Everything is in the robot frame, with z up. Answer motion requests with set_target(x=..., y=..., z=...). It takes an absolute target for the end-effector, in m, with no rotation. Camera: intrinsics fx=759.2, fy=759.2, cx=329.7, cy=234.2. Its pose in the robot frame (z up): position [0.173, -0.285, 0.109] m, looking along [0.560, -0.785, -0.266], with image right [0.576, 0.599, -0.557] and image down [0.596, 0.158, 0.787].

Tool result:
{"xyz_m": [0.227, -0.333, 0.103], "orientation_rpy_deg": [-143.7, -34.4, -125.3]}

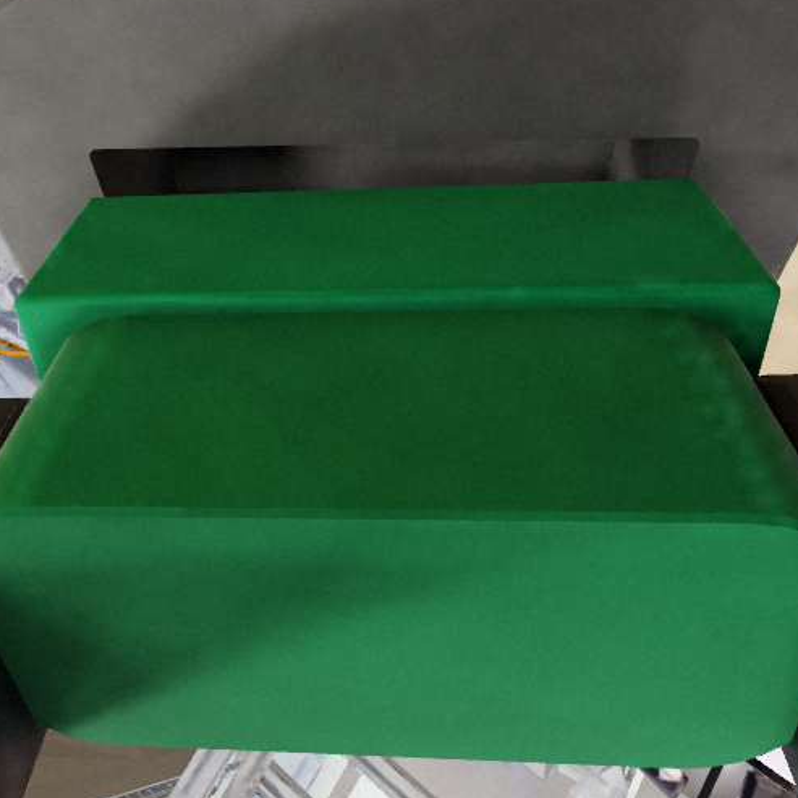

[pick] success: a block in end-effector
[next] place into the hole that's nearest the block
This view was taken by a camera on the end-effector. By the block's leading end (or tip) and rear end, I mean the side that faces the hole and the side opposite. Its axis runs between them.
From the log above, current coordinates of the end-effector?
[0.227, -0.333, 0.103]
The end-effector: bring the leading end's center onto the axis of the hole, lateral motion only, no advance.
set_target(x=0.227, y=-0.333, z=0.103)
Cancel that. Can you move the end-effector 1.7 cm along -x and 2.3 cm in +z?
set_target(x=0.210, y=-0.333, z=0.126)
